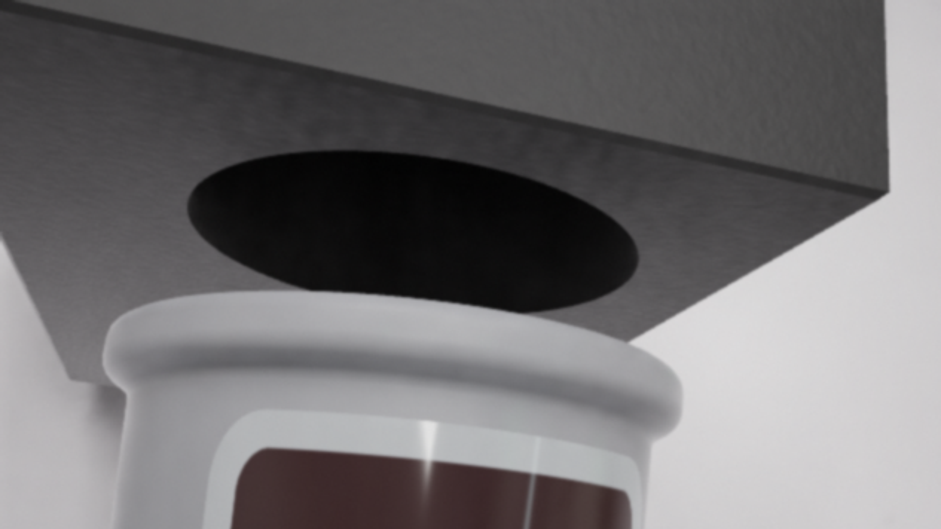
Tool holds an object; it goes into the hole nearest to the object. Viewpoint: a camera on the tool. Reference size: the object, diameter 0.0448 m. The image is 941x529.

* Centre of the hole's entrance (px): (413, 248)
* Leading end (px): (400, 360)
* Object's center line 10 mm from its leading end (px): (386, 486)
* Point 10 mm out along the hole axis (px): (401, 343)
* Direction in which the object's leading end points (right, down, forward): [0.09, -0.96, 0.27]
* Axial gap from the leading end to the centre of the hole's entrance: 16.2 mm
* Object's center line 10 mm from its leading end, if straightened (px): (384, 486)
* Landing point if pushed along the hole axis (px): (423, 175)

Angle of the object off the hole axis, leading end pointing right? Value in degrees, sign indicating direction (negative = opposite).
-0.9

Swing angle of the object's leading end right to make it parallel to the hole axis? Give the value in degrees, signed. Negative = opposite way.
0.9

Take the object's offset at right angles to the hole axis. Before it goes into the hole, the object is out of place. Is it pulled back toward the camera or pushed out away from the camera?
Pulled back

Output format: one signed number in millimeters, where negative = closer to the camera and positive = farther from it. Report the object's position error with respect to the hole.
-18.8

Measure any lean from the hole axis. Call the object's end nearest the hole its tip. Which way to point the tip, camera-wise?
Away from the camera.
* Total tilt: 3.2°
